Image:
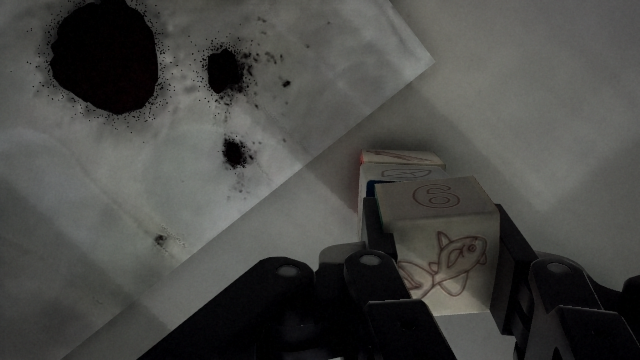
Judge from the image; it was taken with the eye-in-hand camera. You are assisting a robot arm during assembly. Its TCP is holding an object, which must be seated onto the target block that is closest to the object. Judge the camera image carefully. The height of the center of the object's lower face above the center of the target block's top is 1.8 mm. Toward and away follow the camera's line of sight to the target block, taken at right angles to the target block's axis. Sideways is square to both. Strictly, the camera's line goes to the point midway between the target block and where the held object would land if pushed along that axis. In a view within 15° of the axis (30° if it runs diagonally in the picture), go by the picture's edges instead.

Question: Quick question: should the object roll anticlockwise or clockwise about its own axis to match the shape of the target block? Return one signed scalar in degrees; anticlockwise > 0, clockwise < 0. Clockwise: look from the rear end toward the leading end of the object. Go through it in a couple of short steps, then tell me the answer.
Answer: Across its leading end, its midline runs from (377, 227) to (472, 219)
Matched to the target block, that would run from (377, 221) to (472, 225)
So it's rolled about 8° anticlockwise
Answer: -8
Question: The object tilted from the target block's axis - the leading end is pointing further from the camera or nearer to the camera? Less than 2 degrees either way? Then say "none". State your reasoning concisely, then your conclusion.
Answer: Leading end at (424, 223)
20 mm back along its center line: (436, 251)
If it were straight, that would be at (436, 244)
The difference has a component of 6.9 px further from the camera
At about 3.38 px/mm, that's 6.9 / 3.38 = 2.0 mm
Its rear end leans asin(2.0 / 20) = 6° that way, so its leading end points nearer to the camera
Answer: nearer
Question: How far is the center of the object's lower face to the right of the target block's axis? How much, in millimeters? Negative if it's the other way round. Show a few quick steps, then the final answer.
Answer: Leading end at (424, 223), target block at (410, 227)
Gap along the axis ≈ 1.8 mm
Pushed straight on, it lands at (423, 221)
Its miss has a component of 13.9 px to the right
Scale that way ≈ 3.17 px/mm
Offset = 13.9 / 3.17 = 4.4 mm
Answer: +4.4
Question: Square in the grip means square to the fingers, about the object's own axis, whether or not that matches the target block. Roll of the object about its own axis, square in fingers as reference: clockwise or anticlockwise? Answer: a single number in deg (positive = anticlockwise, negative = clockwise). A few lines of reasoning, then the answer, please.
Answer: Across its leading end, its midline runs from (377, 227) to (472, 219)
Square in the fingers, that would run from (377, 221) to (472, 225)
So it's rolled about 8° anticlockwise
Answer: +8
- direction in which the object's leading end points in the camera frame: [0.01, -0.33, 0.94]
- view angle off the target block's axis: 19 degrees
